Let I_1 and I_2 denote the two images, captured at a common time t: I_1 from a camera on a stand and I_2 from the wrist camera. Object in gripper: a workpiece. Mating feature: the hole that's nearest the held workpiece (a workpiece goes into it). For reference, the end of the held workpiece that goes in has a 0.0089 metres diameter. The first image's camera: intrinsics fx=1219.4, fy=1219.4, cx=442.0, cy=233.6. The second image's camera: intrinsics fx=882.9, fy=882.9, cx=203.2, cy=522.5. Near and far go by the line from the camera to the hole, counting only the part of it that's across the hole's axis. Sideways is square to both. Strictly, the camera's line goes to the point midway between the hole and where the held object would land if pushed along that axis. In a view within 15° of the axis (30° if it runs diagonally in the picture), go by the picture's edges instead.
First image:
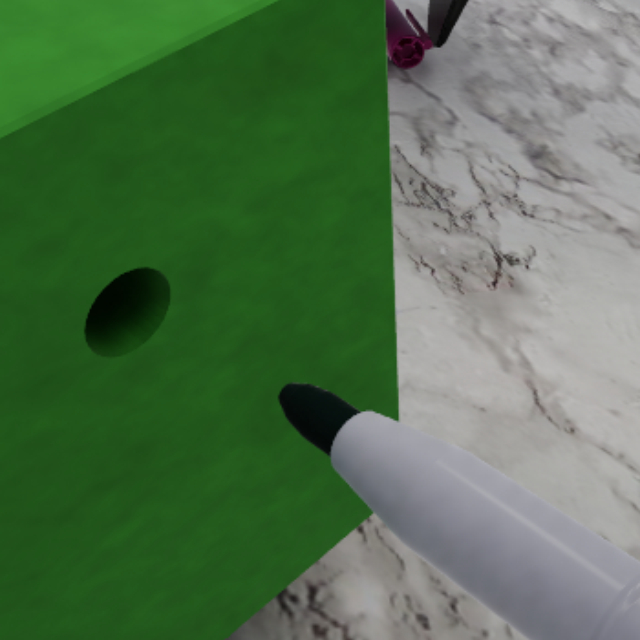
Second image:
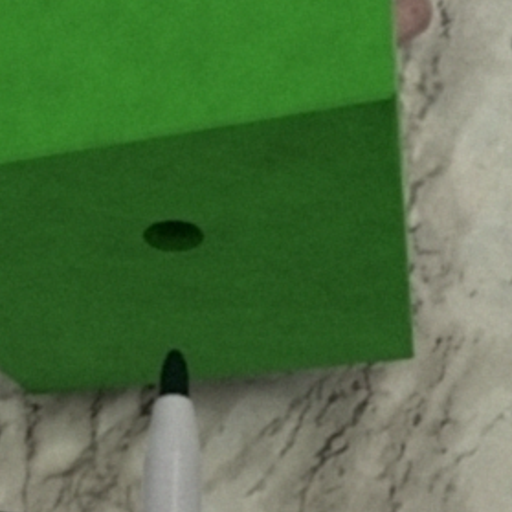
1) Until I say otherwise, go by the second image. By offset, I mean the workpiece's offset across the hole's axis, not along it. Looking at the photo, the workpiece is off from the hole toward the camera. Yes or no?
Yes
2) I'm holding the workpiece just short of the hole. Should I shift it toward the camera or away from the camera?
I should shift it away from the camera.
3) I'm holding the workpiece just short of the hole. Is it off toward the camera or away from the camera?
It's off toward the camera.
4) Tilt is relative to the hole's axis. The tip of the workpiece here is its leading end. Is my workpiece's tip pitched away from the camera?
Yes.
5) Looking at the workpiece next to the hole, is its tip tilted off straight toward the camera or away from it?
Its tip is tilted off away from the camera.
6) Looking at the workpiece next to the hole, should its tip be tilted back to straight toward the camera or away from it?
Its tip should be tilted back toward the camera.
